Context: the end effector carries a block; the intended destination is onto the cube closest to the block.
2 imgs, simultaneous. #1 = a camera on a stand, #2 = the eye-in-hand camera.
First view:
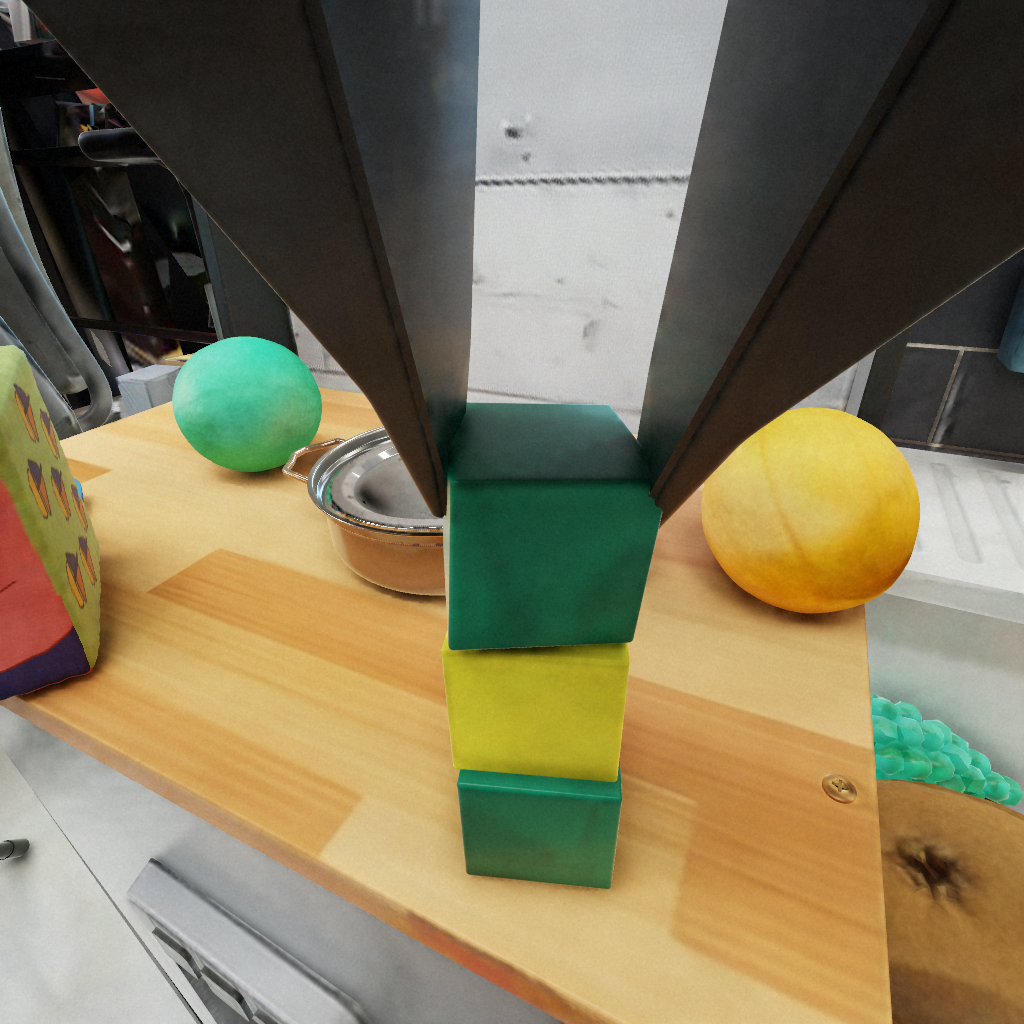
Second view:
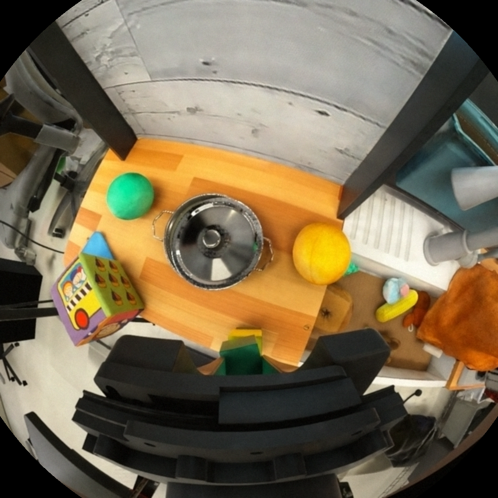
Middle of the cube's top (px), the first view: (539, 596)
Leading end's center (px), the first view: (528, 589)
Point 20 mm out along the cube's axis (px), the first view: (539, 497)
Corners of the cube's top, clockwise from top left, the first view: (471, 546), (620, 553), (631, 663), (438, 651)
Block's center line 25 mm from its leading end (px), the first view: (541, 460)
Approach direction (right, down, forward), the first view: [0.02, 0.87, 0.50]
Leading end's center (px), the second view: (242, 352)
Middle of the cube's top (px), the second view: (244, 352)
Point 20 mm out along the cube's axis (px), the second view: (243, 359)
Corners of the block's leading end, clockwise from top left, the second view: (222, 341), (254, 333), (262, 363), (230, 370)
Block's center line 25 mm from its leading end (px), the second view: (242, 363)
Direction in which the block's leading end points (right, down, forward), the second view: [-0.04, 0.17, 0.99]
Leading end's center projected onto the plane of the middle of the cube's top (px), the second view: (242, 352)
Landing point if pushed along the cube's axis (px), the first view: (528, 597)

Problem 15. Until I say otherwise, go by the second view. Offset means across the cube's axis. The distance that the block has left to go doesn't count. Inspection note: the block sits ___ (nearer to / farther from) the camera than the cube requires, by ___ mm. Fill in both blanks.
Farther from, 1 mm

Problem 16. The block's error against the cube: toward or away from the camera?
Away

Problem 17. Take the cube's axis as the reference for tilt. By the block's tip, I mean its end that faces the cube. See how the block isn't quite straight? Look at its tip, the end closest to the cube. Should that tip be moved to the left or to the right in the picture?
Right

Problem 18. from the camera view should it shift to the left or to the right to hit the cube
to the right

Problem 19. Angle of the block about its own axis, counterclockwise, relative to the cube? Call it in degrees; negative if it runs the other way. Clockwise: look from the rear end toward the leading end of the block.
14

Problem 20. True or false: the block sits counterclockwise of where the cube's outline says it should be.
True.

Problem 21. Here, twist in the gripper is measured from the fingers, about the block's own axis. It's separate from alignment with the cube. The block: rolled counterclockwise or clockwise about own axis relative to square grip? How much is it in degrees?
Counterclockwise, 13°

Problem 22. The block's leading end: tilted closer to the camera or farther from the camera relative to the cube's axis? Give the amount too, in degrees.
Farther, 1°

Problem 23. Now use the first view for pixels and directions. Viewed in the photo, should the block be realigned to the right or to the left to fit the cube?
Right

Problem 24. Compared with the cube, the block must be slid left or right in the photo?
Right
